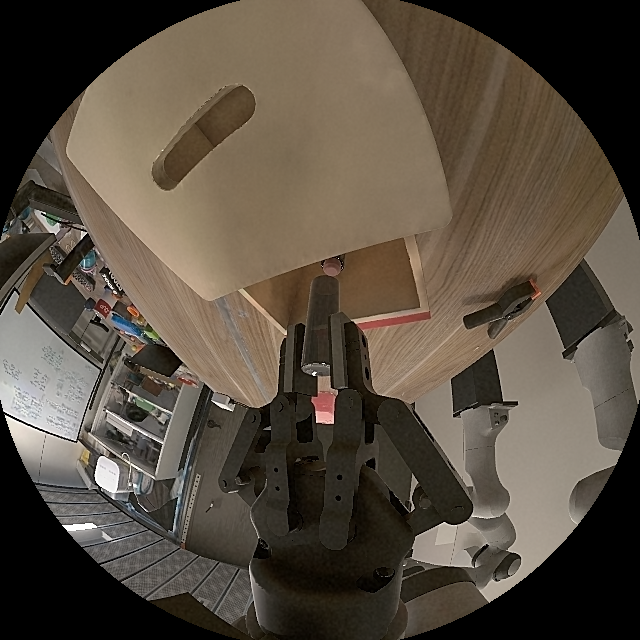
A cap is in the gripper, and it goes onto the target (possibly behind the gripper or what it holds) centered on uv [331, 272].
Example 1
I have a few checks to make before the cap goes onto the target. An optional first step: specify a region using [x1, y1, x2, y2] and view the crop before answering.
[270, 240, 370, 340]
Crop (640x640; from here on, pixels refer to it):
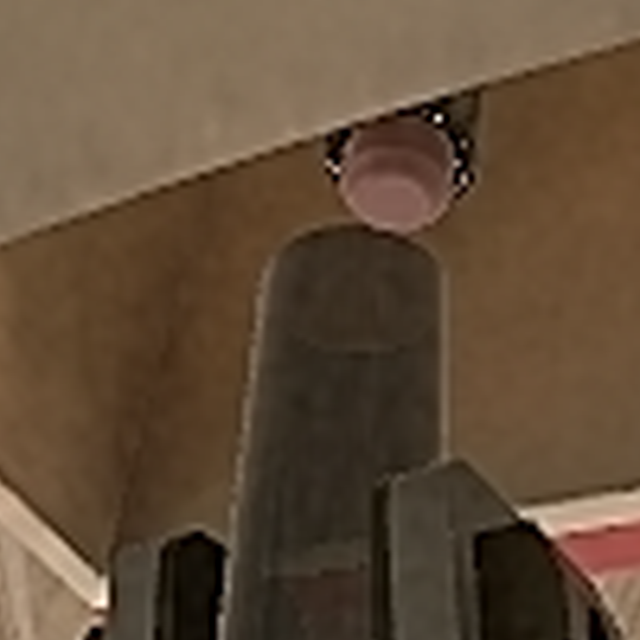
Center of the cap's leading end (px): [355, 293]
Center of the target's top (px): [392, 204]
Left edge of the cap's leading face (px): [261, 282]
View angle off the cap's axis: 46 deg
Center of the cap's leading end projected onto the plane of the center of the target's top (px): [368, 225]
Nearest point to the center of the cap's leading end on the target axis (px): [380, 272]

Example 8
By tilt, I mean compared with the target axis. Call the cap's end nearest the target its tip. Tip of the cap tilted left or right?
Left

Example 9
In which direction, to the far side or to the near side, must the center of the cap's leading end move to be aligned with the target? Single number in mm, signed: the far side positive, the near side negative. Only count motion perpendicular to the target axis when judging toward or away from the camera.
-3.5

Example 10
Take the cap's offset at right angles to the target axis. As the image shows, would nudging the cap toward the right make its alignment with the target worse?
No

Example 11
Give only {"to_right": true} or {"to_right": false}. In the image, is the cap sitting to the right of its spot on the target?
{"to_right": false}
